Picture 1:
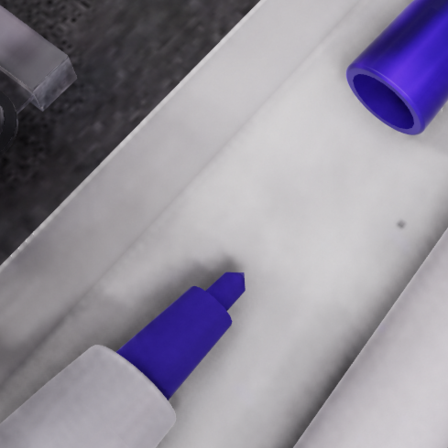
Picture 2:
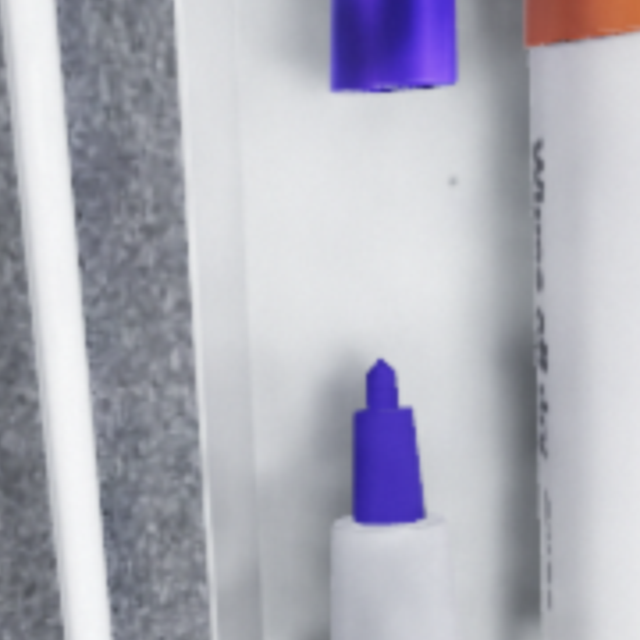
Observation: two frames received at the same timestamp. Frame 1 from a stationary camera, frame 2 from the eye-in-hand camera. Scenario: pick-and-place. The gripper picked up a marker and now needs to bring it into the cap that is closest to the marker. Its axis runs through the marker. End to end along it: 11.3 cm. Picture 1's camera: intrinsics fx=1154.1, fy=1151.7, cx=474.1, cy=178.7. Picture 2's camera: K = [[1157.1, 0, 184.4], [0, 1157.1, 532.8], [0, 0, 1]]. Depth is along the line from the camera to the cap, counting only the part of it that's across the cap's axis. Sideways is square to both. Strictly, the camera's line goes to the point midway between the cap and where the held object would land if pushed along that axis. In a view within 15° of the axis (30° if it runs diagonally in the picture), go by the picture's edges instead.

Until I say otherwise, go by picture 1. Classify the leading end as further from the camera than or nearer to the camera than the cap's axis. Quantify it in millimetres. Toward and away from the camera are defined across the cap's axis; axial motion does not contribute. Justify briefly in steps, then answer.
Picture 1: leading end at (244,272), cap at (383,101)
Picture 2: leading end at (380,356), cap at (392,89)
Let g be the gap along the axis, d the offset away from picture 1's camera, and s the offset to the right in picture 1
s ≈ 1.2 mm
In picture 1 it looks 32.4 mm out along the axis: 0.93 g + 0.37 d = 32.4
In picture 2 it looks -1.9 mm across the axis (right is positive): -0.65 d + 0.76 s = -1.9
Solving: g = 33.1 mm, d = 4.3 mm
Answer: 4.3 mm further

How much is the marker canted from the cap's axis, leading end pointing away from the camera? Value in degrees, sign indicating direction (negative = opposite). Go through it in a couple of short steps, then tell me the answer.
If it were straight, the marker would be seen about 79° from end-on
It's seen about 71° from end-on
Its back end leans 79 - 71 = 8° nearer to the camera, so its leading end points further from the camera
Answer: +8

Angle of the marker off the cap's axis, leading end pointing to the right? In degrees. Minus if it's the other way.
+3
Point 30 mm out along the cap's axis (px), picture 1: (256,246)
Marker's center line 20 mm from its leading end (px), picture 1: (146,371)
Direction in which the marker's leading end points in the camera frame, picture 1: [0.58, -0.65, 0.50]
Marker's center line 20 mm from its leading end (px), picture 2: (388,504)
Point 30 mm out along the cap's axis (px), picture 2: (394,337)
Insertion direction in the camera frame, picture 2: [-0.06, -0.95, -0.31]
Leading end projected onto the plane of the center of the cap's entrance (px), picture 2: (377,92)
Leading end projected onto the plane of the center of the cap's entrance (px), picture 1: (382,114)

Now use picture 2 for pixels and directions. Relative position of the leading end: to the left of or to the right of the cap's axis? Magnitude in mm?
1.8 mm left

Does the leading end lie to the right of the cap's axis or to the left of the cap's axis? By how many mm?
1.8 mm left
